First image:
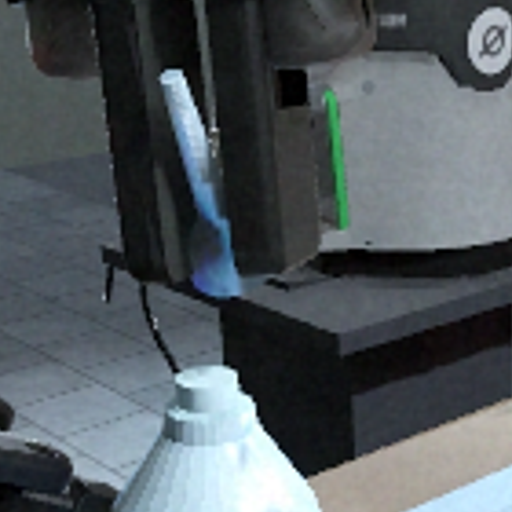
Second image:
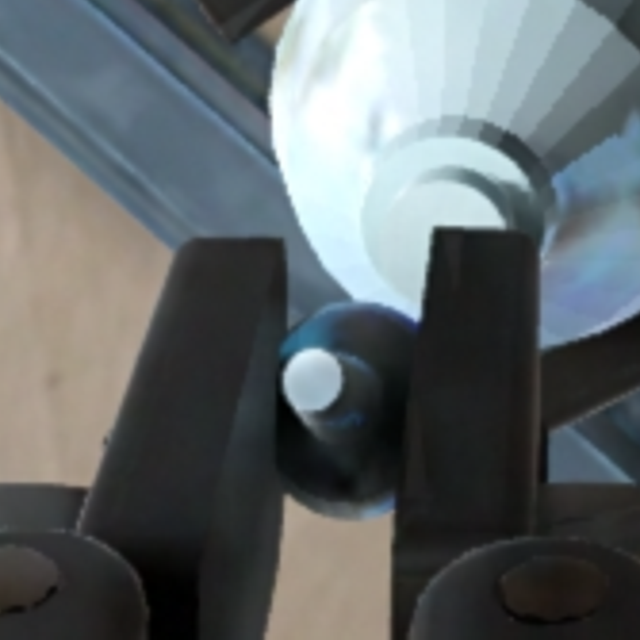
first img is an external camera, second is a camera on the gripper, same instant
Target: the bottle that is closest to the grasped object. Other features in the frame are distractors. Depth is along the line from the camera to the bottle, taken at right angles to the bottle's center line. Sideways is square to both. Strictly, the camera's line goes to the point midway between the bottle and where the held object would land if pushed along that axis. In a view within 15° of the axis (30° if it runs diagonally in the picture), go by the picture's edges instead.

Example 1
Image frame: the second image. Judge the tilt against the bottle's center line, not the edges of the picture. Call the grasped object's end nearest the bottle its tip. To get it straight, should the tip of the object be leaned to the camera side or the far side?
Lean it 24° to the camera side.
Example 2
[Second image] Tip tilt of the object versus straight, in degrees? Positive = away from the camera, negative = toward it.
+24°
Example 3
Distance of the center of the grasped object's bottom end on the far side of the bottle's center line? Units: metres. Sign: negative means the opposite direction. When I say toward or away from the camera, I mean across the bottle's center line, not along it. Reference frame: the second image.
+0.0067
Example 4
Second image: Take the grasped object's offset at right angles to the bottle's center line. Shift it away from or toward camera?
Toward
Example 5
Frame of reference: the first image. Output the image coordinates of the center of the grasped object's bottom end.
(234, 266)
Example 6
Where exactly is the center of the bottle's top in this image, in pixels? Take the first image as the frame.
(206, 377)
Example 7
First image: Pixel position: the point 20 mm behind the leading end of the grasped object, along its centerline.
(197, 151)
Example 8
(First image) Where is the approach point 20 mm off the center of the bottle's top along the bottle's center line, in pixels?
(195, 242)
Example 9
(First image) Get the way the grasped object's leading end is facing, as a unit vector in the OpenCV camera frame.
[0.14, 0.67, 0.73]
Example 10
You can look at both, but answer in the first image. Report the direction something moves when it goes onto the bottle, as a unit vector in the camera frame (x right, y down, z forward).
[0.01, 0.92, 0.40]
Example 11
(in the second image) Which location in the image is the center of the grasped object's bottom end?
(354, 408)
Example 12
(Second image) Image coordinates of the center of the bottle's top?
(443, 245)
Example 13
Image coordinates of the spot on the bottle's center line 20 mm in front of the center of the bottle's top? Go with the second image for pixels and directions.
(400, 347)
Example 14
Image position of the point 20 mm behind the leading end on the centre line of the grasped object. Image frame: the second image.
(325, 385)
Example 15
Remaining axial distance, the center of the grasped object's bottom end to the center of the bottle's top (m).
0.0150 m
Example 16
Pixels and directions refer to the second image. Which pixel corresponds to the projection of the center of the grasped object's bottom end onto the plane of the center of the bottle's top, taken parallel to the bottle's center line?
(390, 327)
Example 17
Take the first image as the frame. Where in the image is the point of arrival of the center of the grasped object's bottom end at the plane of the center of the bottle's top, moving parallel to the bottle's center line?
(242, 364)
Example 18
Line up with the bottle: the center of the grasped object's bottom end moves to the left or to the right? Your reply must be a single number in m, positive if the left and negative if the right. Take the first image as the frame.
+0.0053
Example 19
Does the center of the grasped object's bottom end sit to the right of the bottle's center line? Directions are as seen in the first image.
Yes
